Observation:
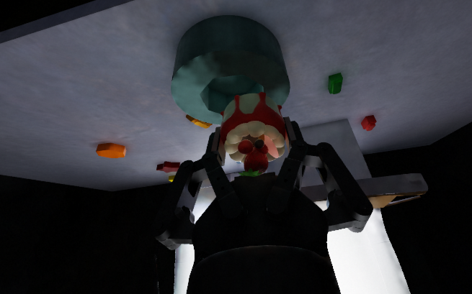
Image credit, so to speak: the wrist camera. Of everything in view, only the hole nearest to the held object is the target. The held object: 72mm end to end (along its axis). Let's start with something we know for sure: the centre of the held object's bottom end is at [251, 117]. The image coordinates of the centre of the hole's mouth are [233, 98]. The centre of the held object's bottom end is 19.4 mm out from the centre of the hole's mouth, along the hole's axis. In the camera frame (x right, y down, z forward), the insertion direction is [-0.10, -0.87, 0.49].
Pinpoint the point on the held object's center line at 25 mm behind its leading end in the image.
[252, 134]
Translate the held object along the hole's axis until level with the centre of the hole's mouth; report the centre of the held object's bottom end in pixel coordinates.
[249, 103]
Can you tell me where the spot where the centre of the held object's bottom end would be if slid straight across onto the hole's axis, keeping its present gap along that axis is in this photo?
[233, 113]
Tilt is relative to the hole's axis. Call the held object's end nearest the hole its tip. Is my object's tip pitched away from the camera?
Yes.
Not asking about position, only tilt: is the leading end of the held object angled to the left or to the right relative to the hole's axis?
right
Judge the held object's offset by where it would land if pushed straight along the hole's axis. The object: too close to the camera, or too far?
Too far
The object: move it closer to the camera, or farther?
Closer
